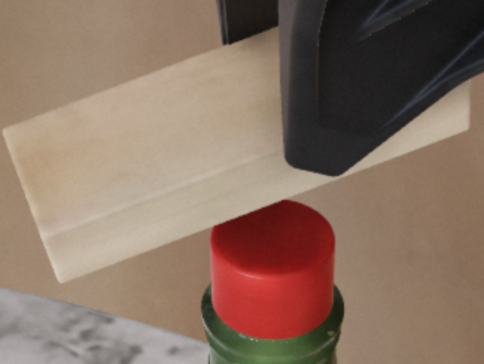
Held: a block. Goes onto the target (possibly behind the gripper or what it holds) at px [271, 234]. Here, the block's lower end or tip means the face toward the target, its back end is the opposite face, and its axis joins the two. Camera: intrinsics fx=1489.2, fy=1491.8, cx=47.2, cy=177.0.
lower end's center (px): (239, 154)
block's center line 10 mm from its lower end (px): (232, 119)
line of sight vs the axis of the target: 49°
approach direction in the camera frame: [0.09, 0.78, 0.61]
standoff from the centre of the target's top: 19.6 mm
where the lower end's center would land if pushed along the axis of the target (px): (240, 239)

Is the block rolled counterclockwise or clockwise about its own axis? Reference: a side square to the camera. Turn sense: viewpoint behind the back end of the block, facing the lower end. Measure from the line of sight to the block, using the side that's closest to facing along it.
counterclockwise

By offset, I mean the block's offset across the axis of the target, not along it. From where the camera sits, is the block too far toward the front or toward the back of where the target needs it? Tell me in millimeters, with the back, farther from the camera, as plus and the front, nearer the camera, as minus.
-1.4 mm

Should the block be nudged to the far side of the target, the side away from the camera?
Yes

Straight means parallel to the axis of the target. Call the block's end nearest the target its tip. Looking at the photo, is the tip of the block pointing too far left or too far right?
It's pointing too far right.

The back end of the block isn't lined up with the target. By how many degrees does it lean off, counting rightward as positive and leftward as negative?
-5°

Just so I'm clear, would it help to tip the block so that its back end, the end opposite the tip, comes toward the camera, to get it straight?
No

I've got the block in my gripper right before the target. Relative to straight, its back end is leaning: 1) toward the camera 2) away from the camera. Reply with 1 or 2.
1
